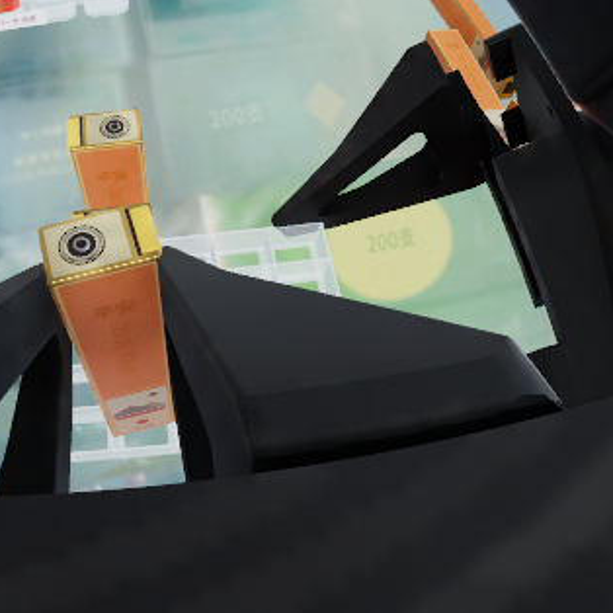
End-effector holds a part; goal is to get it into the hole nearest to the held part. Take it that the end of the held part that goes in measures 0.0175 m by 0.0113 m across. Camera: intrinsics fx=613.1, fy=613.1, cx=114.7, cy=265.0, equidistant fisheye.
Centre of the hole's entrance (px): (143, 425)
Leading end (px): (140, 411)
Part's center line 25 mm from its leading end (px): (131, 377)
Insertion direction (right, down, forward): [0.10, 0.45, 0.89]
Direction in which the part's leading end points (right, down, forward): [0.12, 0.53, 0.84]
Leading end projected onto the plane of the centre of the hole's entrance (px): (144, 426)
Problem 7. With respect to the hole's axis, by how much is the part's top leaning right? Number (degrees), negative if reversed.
-1
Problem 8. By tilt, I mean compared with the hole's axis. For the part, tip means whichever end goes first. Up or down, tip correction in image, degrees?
Up 5°
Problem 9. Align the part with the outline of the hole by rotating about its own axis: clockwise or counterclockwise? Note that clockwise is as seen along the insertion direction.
Clockwise
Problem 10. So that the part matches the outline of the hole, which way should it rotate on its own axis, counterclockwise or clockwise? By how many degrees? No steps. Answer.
9 degrees clockwise
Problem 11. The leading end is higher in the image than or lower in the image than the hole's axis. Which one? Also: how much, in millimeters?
0.5 mm lower
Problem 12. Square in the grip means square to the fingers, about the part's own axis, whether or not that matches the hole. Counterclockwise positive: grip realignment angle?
-9°
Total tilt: 5 degrees
